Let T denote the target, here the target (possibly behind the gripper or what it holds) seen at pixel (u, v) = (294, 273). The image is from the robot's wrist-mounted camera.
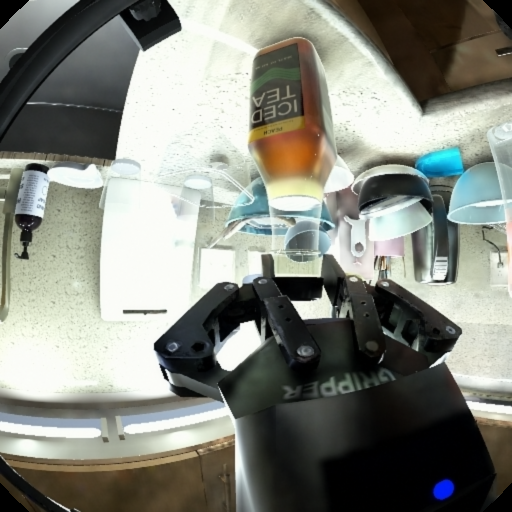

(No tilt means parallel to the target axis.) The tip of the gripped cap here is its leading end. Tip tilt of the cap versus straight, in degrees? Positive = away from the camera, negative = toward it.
+4°

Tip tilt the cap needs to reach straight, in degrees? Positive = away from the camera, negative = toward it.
-4°

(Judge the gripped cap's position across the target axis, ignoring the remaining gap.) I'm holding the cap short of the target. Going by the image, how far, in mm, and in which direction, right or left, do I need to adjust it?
1.7 mm, left

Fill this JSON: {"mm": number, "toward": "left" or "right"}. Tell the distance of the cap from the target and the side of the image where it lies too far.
{"mm": 1.7, "toward": "right"}
